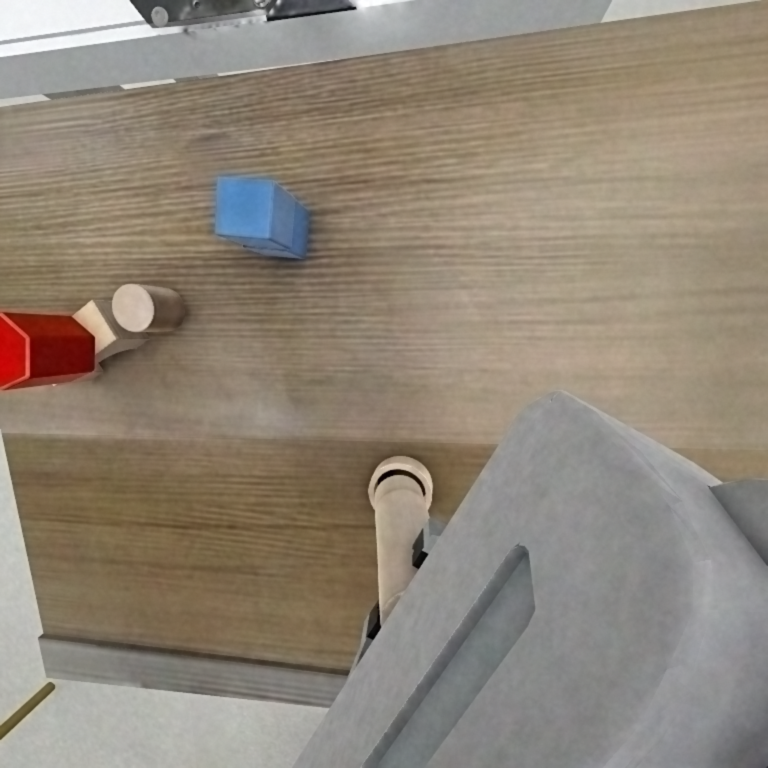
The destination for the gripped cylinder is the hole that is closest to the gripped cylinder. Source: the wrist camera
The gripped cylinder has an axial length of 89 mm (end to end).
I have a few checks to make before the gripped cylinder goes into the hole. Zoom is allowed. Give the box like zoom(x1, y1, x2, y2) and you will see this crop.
zoom(280, 410, 490, 620)
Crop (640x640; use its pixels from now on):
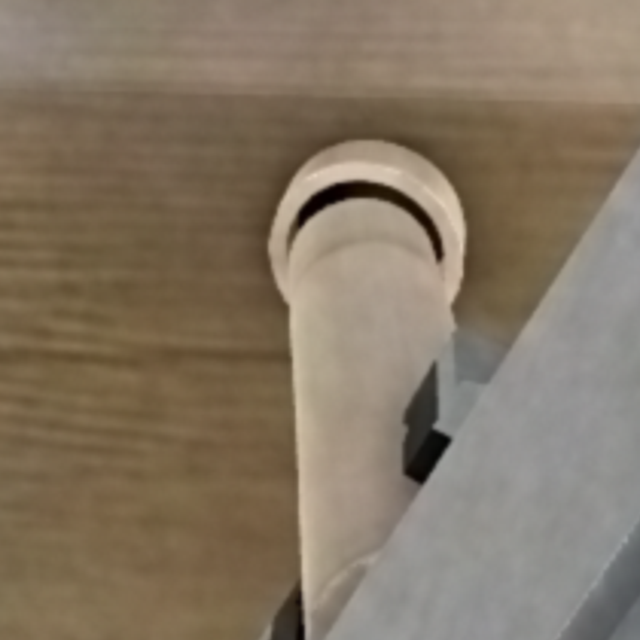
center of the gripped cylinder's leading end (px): (361, 264)
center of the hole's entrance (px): (364, 256)
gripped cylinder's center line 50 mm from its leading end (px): (387, 431)
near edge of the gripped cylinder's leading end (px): (379, 197)
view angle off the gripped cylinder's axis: 31 deg
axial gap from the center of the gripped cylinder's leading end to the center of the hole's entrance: 7.5 mm
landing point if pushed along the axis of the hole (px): (365, 247)
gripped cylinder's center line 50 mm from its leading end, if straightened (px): (324, 405)

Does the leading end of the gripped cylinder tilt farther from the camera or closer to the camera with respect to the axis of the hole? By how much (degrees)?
closer, 2 deg

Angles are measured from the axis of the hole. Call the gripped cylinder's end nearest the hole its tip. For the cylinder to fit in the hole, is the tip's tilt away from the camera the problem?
No

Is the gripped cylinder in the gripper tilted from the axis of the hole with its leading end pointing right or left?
left

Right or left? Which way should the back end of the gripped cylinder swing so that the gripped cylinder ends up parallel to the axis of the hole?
left

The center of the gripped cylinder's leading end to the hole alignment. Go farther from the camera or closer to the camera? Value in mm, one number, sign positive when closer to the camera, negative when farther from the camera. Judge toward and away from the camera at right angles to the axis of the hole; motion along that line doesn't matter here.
-1.9

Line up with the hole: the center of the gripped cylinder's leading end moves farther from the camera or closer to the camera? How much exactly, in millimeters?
farther, 1.9 mm
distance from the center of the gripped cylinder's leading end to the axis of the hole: 1.9 mm
